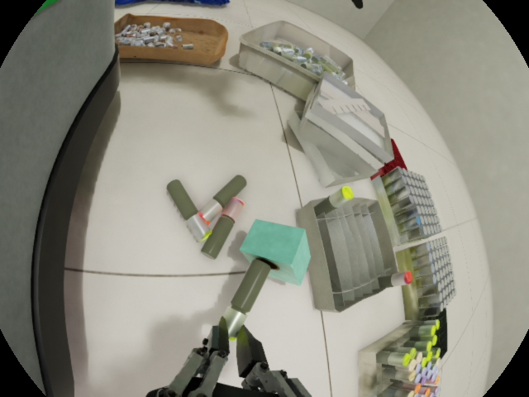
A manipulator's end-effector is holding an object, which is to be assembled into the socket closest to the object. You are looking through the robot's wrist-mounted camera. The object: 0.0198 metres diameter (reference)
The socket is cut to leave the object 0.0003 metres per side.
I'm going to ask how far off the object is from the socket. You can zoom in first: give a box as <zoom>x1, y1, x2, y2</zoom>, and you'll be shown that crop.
<zoom>200, 210, 310, 320</zoom>
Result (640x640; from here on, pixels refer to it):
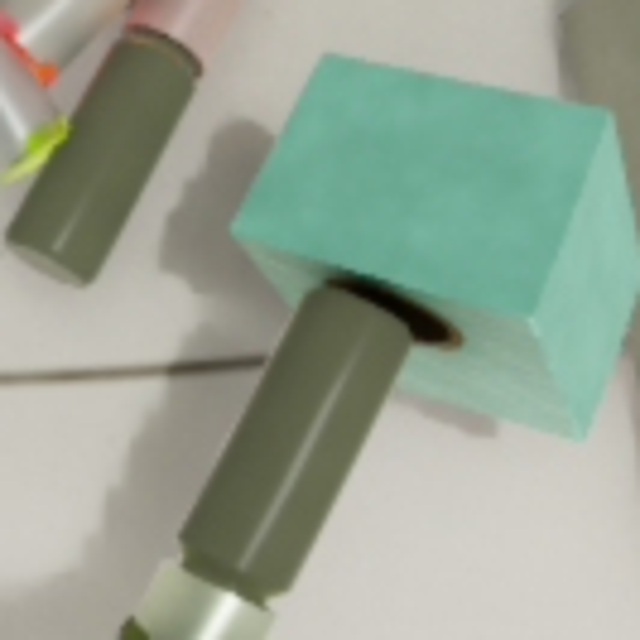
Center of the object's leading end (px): (361, 311)
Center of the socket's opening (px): (393, 314)
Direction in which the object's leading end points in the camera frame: [0.42, -0.77, 0.48]
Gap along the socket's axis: 2.2 mm
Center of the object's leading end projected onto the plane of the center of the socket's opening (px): (367, 299)
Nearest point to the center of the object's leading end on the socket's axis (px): (388, 326)
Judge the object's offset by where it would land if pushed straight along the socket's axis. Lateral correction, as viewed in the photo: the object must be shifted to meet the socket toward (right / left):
Right
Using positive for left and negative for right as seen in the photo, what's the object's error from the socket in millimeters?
+5.0 mm
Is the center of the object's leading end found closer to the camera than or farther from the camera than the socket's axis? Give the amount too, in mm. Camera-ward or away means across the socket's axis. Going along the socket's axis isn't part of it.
Hard to tell from this view: probably between 6.0 mm closer and 7.0 mm farther. I'd look again from closer, or from another side.
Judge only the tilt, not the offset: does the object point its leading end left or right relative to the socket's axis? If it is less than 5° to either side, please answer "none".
none
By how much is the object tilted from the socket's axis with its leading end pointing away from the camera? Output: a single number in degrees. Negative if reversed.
-3.3
